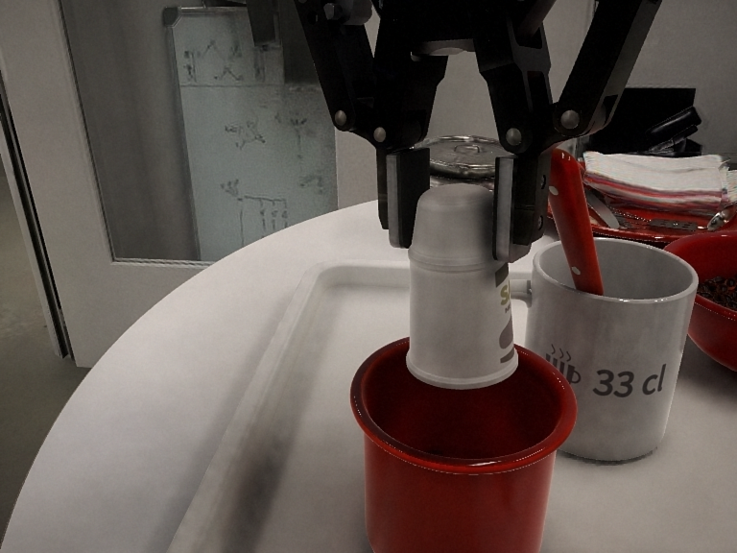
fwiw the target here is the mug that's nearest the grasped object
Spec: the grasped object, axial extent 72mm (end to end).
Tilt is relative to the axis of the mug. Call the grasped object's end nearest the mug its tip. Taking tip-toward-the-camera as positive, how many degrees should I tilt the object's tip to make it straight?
-4 degrees
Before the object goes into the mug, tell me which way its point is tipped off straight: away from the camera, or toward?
Toward
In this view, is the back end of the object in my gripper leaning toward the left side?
Yes
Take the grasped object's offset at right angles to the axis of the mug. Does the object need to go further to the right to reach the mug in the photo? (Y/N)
Y
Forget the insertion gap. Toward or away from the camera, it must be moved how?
Toward the camera
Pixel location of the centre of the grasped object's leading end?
[461, 361]
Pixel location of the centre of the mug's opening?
[462, 389]
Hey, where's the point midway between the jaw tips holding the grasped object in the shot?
[459, 251]
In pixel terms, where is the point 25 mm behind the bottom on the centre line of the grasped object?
[459, 305]
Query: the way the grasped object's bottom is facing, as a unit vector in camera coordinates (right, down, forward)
[0.08, 0.93, 0.36]
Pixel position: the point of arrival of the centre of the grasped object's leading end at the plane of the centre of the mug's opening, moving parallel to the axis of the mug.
[460, 381]
